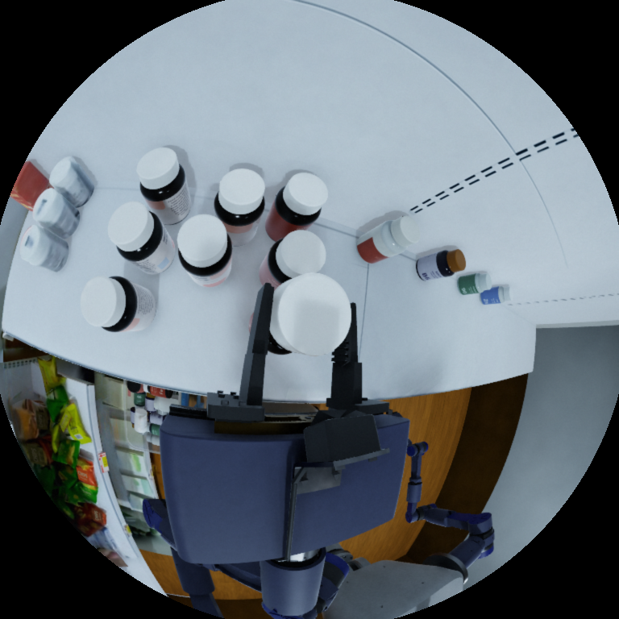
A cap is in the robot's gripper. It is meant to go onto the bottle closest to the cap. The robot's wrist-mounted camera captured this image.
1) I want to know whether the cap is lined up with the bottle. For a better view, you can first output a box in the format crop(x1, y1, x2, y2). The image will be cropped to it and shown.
crop(190, 230, 360, 400)
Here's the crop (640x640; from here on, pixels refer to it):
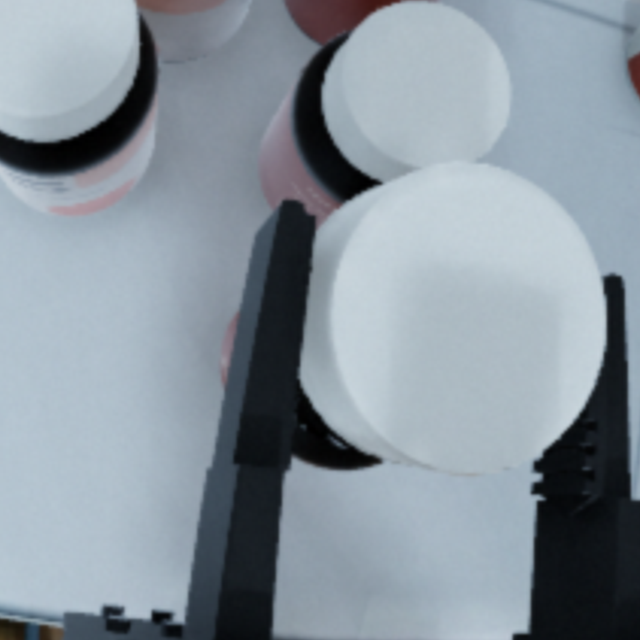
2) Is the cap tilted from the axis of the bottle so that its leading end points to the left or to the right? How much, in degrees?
5 degrees left
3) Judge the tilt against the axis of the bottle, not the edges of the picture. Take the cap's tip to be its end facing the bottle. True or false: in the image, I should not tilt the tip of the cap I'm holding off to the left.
True
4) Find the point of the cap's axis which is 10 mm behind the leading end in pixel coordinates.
(454, 319)
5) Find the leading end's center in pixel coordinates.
(427, 322)
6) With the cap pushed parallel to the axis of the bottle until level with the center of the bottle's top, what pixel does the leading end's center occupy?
(339, 332)
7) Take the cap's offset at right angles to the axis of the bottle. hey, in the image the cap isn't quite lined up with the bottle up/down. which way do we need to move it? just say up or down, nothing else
down
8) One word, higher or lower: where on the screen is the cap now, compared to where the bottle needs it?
higher
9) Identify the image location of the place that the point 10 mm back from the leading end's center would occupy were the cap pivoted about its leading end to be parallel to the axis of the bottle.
(448, 319)
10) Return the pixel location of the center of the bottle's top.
(377, 367)
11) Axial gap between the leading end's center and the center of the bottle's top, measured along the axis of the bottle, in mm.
Unclear at this size: about 60 to 81 mm. A closer look would help.
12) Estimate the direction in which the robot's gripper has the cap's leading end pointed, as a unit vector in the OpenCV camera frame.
[-0.44, 0.06, 0.90]
